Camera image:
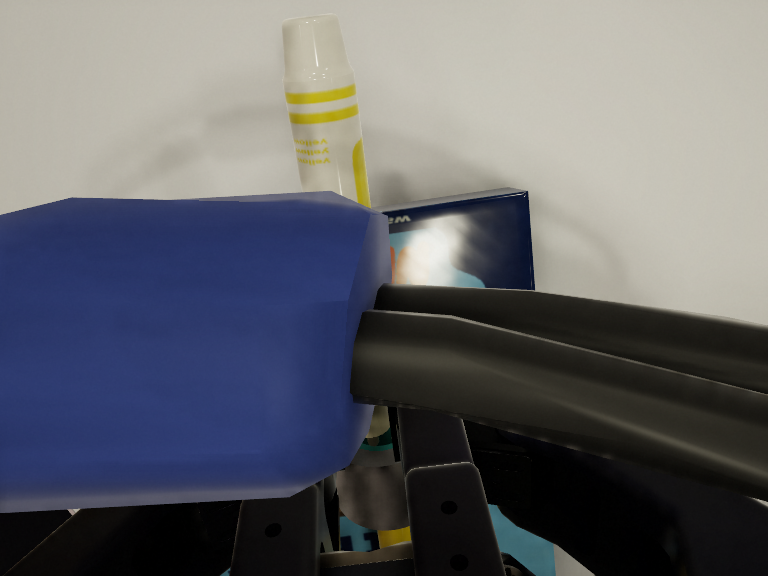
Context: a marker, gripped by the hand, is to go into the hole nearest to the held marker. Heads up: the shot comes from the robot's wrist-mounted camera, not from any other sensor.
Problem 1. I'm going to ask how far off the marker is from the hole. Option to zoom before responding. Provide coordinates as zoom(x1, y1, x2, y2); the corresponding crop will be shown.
zoom(310, 390, 470, 550)
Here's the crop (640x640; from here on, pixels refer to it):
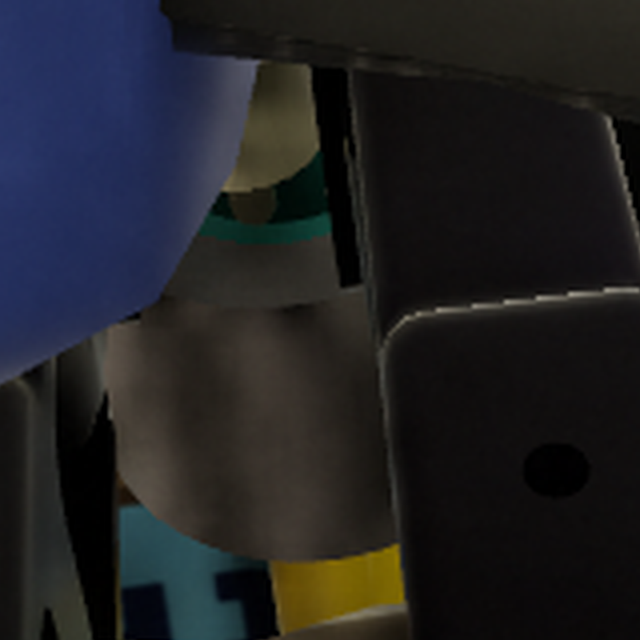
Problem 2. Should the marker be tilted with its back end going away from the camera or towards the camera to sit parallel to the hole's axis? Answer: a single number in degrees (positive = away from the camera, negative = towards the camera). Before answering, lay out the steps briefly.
Leading end at [255, 220]
10 mm back along its center line: [239, 110]
If it were straight, that would be at [238, 112]
The difference has a component of 1.5 px away from the camera
At about 9.5 px/mm, that's 1.5 / 9.5 = 0.2 mm
Its back end leans asin(0.2 / 10) = 1° that way, so its leading end points towards the camera
=> -1
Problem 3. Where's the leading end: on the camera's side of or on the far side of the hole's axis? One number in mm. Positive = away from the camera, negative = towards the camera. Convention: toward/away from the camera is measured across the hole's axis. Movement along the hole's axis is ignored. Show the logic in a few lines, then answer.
Leading end at [255, 220], hole at [281, 137]
Gap along the axis ≈ 0.1 mm
Pushed straight in, it lands at [256, 221]
Its miss has a component of 78.3 px towards the camera
Scale that way ≈ 9.4 px/mm
Offset = 78.3 / 9.4 = 8.3 mm
=> -8.3
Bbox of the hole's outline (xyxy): [163, 59, 401, 223]
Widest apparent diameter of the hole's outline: 240 px
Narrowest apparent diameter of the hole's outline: 161 px
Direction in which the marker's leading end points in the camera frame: [0.11, 0.88, 0.45]
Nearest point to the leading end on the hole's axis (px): [281, 136]
